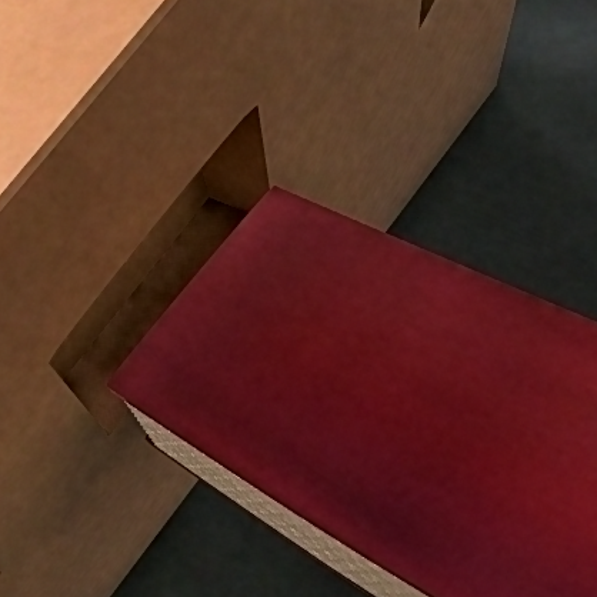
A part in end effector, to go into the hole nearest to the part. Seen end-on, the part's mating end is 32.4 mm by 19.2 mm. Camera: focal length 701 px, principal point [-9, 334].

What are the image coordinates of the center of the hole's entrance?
[176, 282]

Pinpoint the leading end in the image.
[205, 319]

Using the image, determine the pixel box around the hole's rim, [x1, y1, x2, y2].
[46, 98, 274, 436]

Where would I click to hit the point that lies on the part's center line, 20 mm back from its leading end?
[353, 396]

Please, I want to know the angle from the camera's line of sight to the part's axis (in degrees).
64

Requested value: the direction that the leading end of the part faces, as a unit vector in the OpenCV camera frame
[-0.62, -0.44, 0.64]

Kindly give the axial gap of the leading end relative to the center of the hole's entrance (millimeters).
2

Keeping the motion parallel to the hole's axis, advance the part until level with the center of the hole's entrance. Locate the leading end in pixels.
[191, 312]

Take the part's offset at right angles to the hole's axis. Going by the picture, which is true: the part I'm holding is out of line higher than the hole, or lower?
lower

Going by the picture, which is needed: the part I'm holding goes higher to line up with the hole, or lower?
higher

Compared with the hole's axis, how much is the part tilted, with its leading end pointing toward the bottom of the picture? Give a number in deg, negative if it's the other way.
0

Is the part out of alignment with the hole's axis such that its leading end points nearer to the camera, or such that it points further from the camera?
Further

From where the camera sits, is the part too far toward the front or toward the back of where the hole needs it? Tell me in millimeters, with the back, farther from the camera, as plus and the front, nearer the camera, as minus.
+8 mm

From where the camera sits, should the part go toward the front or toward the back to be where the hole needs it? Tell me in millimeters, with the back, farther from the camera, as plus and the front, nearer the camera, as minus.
-8 mm

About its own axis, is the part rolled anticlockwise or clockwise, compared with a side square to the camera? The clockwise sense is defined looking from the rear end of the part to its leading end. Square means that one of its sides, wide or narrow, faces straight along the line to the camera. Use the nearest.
Clockwise

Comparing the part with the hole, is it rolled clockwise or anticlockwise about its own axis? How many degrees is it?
1 degree clockwise
